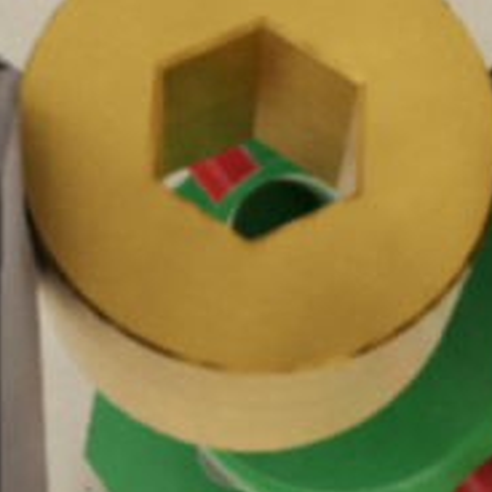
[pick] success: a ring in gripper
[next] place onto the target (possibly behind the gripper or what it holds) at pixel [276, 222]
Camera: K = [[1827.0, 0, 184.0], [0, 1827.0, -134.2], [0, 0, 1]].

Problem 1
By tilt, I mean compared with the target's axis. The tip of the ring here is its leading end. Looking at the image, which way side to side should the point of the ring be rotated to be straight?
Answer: Right
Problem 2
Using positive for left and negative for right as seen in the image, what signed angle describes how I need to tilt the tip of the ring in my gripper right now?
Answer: -18°
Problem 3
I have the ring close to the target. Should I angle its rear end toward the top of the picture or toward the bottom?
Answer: Top
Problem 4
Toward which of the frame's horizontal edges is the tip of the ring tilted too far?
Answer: Toward the top edge
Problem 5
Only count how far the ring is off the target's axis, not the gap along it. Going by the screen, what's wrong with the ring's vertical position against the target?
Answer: It's low
